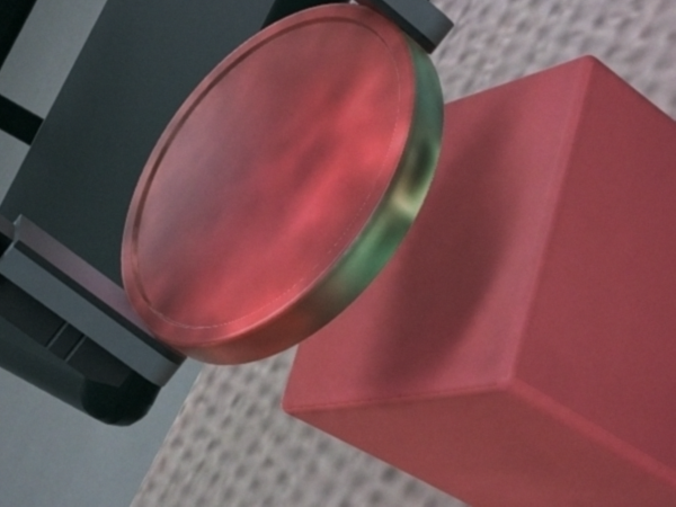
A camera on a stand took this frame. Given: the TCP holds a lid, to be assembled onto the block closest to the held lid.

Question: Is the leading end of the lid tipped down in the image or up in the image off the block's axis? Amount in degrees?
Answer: Down, 4.8°

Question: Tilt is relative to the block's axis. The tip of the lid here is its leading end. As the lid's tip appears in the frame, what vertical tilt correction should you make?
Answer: Tip tilted up

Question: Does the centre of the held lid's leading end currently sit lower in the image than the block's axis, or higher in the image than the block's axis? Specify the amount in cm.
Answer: Lower, 0.5 cm

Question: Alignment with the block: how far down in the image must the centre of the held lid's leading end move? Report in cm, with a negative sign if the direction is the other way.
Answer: -0.5

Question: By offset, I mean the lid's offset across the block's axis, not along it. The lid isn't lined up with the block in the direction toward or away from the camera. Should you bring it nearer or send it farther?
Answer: Farther

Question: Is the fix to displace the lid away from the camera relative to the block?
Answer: Yes

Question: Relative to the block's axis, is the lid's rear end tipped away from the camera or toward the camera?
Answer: Toward
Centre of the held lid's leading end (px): [289, 190]
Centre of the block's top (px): [423, 239]
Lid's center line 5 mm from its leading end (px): [270, 176]
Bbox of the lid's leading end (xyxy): [151, 27, 445, 365]
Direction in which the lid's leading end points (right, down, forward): [0.65, 0.47, 0.60]
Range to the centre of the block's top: 31.3 cm
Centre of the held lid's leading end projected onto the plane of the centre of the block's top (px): [442, 282]
